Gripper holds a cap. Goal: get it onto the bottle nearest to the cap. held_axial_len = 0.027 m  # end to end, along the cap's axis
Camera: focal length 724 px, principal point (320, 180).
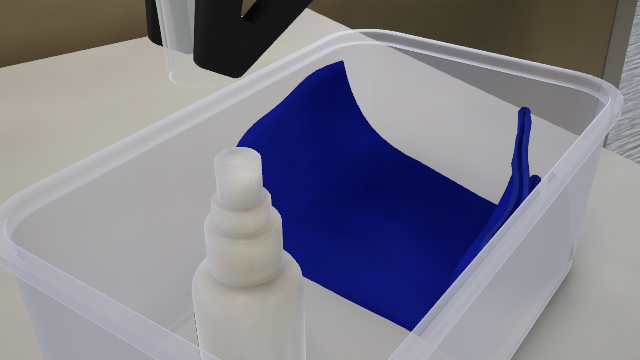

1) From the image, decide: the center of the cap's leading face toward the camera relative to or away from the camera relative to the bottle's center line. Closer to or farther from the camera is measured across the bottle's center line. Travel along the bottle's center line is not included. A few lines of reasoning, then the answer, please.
Lower end at (207, 73), bottle at (237, 156)
Gap along the axis ≈ 24.2 mm
Pushed straight on, it lands at (215, 150)
Its miss has a component of 8.7 px away from the camera
Scale that way ≈ 1.65 px/mm
Offset = 8.7 / 1.65 = 5.3 mm
Answer: Away
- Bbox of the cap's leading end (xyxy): [168, 58, 246, 89]
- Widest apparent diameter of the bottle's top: 48 px
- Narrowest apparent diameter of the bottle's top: 23 px
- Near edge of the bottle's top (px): (238, 168)
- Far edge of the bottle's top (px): (236, 145)
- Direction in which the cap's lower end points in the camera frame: [0.04, 0.85, 0.53]
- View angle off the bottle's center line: 61°
